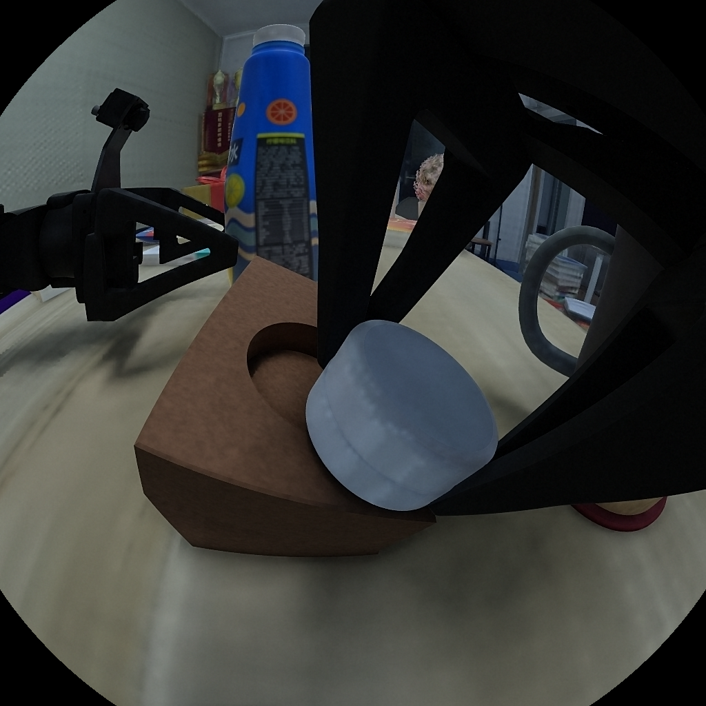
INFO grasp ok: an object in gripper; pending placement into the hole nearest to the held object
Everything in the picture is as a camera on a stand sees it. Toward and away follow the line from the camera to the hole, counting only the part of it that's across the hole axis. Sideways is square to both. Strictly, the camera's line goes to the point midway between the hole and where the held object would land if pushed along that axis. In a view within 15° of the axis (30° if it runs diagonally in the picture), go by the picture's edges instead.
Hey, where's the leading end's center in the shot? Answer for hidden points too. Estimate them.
[382, 433]

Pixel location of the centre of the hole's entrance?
[323, 373]

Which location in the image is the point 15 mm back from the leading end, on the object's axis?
[420, 395]

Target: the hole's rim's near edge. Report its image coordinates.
[277, 413]

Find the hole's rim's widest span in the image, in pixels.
156

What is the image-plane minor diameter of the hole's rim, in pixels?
98

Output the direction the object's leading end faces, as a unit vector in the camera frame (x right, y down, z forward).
[-0.50, 0.70, 0.51]

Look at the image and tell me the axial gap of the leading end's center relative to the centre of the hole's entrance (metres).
0.0027

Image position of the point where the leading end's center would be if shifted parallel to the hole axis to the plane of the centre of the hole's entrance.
[376, 439]

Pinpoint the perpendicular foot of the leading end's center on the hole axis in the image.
[327, 366]

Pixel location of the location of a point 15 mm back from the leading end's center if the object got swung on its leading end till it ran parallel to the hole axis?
[419, 395]

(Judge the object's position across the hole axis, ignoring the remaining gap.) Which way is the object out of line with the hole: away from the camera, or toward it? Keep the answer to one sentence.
It is out of line toward the camera.

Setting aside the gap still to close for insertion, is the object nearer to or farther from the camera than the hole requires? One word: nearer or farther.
nearer
